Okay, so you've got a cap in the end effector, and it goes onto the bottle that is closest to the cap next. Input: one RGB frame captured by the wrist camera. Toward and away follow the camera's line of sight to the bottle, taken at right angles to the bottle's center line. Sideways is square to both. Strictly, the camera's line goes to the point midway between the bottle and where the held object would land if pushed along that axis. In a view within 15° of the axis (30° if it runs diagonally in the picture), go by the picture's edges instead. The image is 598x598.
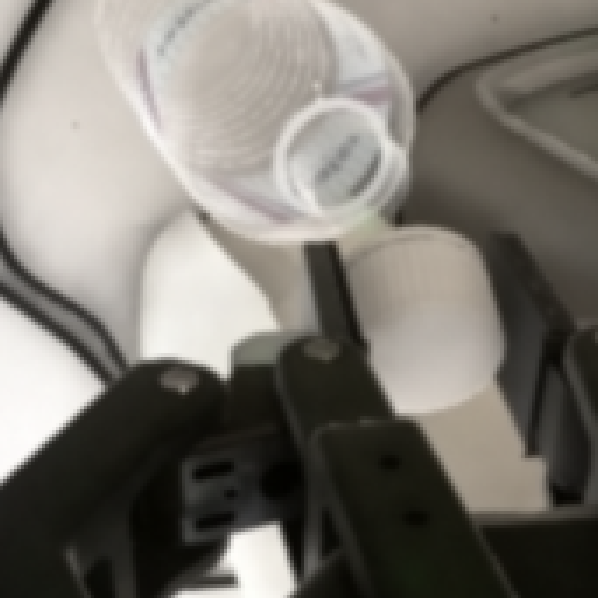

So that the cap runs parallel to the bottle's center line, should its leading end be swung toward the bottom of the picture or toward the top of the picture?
Down

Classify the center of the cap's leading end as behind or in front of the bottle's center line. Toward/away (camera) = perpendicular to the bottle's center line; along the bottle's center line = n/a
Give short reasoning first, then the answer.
Leading end at (408, 286), bottle at (362, 184)
Gap along the axis ≈ 41.6 mm
Pushed straight on, it lands at (325, 202)
Its miss has a component of 14.8 px toward the viewer
Scale that way ≈ 4.11 px/mm
Offset = 14.8 / 4.11 = 3.6 mm
So: In front

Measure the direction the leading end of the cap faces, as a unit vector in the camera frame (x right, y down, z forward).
[-0.04, -0.66, 0.75]

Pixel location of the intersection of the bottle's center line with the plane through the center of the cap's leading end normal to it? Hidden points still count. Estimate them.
(452, 263)

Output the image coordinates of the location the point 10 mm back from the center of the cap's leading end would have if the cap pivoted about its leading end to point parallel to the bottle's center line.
(433, 311)
